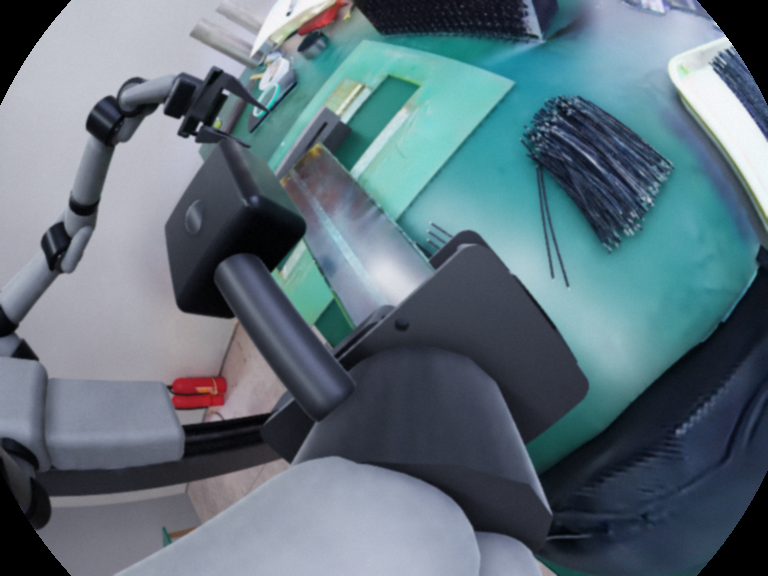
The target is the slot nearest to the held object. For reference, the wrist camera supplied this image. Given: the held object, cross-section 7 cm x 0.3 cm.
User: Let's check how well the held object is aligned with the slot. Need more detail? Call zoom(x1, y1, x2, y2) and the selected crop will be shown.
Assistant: zoom(170, 100, 440, 370)
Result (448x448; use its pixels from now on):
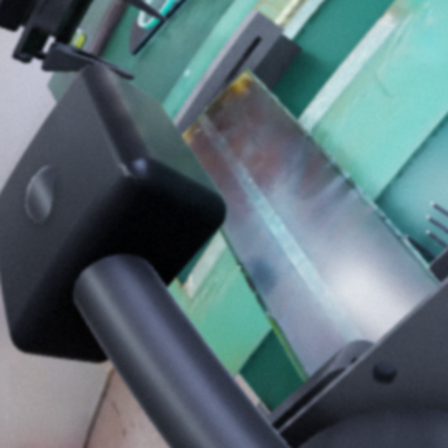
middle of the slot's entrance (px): (227, 80)
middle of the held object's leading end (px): (210, 107)
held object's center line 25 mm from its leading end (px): (222, 123)
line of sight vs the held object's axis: 31°
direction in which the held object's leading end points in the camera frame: [-0.50, -0.71, 0.49]
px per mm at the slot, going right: 1.5
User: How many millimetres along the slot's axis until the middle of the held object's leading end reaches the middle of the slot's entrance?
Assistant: Unclear when looking along the axis: about 0 to 24 mm. A side view would settle it.
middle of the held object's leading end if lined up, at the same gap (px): (227, 80)
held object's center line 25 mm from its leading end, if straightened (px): (212, 114)
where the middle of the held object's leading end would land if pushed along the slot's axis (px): (210, 106)
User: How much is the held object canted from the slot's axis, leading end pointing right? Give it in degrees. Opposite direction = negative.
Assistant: -12
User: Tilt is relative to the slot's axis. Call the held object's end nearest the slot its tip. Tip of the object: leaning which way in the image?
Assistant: Left
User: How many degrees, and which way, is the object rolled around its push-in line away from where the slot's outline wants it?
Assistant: 10° clockwise.
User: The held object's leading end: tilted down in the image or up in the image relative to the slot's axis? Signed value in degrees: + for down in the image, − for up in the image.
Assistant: -16
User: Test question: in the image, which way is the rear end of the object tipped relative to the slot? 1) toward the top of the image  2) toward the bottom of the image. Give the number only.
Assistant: 2
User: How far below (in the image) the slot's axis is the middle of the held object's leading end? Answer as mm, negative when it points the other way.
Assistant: 16.4
